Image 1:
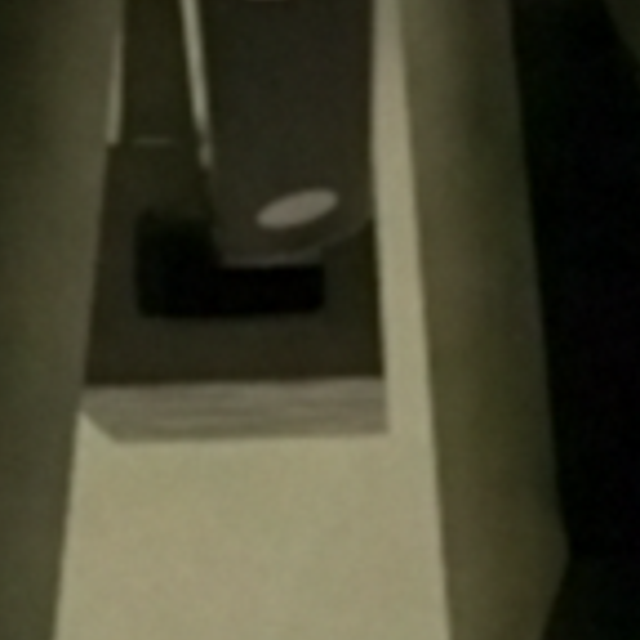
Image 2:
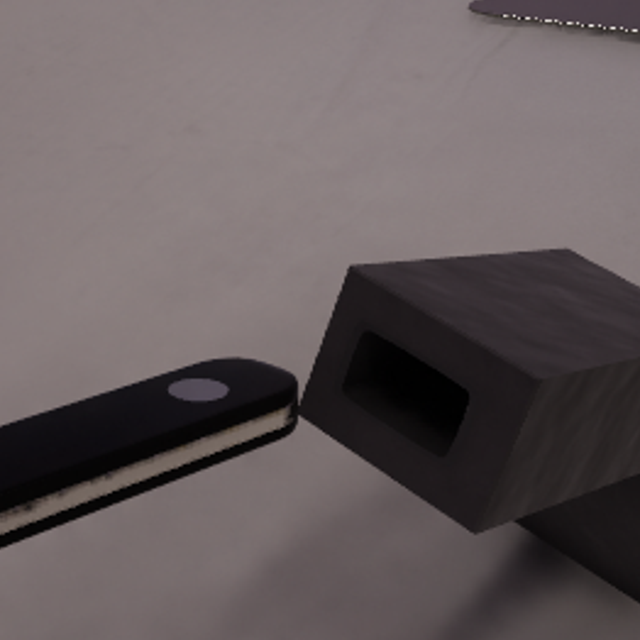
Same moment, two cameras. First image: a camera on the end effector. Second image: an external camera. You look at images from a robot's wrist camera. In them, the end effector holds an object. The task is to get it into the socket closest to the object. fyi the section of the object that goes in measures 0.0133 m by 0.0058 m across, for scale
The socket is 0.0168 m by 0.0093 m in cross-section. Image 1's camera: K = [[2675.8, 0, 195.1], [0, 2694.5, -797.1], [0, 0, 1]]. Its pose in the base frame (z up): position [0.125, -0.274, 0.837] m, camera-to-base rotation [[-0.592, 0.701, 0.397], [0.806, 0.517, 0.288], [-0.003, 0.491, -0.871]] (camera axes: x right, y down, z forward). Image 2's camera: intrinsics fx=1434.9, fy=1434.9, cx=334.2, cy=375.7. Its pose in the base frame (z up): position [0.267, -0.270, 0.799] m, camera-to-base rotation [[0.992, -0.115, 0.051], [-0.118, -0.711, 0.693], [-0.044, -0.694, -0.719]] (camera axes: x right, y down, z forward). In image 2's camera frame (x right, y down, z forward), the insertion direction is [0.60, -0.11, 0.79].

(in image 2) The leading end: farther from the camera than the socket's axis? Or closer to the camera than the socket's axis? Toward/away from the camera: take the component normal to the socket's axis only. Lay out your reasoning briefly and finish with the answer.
Leading end at [280, 386], socket at [403, 393]
Gap along the axis ≈ 16.1 mm
Pushed straight in, it lands at [364, 370]
Its miss has a component of 34.2 px farther from the camera
Scale that way ≈ 6.84 px/mm
Offset = 34.2 / 6.84 = 5.0 mm
Answer: Farther
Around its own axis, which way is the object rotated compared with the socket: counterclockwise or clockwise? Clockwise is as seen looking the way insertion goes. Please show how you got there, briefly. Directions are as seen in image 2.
Across its leading end, its midline runs from [279, 409] to [280, 362]
Matched to the socket, that would run from [275, 406] to [285, 365]
So it's rolled about 13° counterclockwise
Answer: Counterclockwise
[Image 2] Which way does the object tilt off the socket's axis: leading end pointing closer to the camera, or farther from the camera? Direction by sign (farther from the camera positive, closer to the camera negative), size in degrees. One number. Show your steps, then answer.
If it were straight, the object would be seen about 40° from end-on
It's seen about 47° from end-on
Its tail end leans 47 - 40 = 7° farther from the camera, so its leading end points closer to the camera
Answer: -7
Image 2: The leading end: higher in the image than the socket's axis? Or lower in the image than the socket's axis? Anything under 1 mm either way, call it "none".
Higher
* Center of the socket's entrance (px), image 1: [228, 259]
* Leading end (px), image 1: [290, 225]
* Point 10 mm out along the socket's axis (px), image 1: [222, 242]
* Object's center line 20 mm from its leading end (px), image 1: [286, 139]
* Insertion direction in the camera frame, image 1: [0.07, 0.49, 0.87]
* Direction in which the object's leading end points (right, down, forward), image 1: [0.04, 0.63, 0.78]
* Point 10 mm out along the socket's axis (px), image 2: [353, 403]
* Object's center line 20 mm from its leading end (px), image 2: [143, 434]
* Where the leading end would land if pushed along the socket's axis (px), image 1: [296, 253]
